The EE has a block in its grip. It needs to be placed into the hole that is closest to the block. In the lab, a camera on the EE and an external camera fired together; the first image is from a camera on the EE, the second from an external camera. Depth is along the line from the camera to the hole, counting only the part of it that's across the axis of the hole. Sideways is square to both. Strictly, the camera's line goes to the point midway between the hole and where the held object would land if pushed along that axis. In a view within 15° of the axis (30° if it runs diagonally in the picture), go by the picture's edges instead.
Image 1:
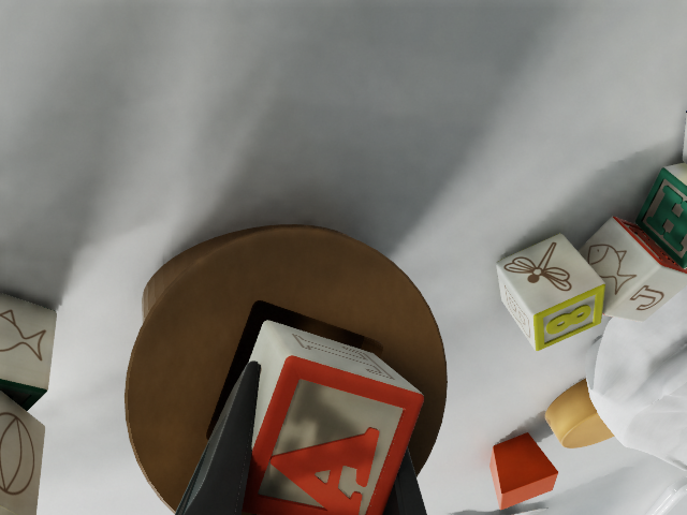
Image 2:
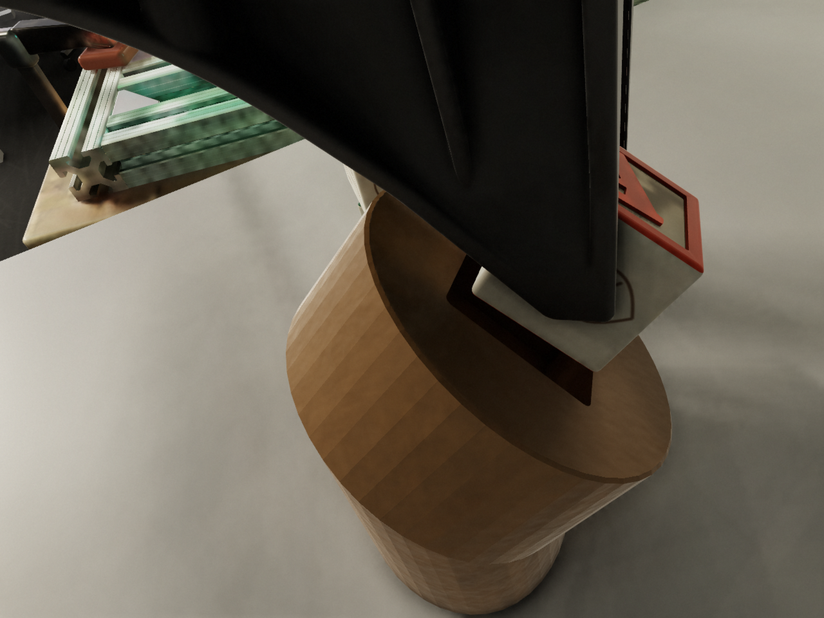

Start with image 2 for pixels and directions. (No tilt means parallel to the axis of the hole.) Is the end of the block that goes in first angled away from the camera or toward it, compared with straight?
away

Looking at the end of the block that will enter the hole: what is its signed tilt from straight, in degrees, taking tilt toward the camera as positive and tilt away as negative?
-6°

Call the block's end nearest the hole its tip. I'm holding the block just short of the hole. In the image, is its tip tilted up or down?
Down

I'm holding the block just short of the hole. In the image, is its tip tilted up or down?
Down

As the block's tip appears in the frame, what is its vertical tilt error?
Tip tilted down
